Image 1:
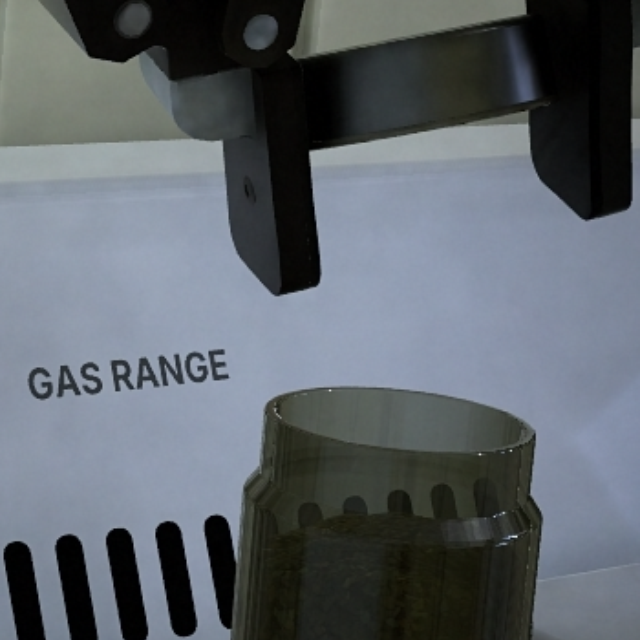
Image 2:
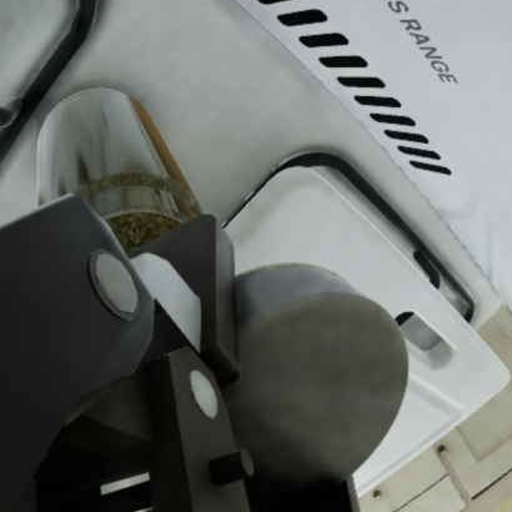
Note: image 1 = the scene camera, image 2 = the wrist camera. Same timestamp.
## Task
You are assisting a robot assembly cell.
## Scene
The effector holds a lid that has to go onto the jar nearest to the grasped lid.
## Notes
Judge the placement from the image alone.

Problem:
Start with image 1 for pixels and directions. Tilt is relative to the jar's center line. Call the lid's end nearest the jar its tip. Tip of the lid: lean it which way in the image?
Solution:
Left
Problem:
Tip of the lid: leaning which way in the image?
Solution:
Right
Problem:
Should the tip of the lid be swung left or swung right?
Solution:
It should be swung left.
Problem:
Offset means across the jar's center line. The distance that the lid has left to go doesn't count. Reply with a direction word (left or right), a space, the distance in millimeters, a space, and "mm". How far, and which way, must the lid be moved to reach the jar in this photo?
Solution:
right 2.8 mm
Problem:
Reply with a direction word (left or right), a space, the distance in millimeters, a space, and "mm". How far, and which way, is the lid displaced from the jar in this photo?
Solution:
left 2.8 mm
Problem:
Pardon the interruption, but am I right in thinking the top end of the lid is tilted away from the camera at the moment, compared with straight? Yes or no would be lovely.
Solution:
Yes
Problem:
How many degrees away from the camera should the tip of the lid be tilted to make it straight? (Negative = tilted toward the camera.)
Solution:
6.0°
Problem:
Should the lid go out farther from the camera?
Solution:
No
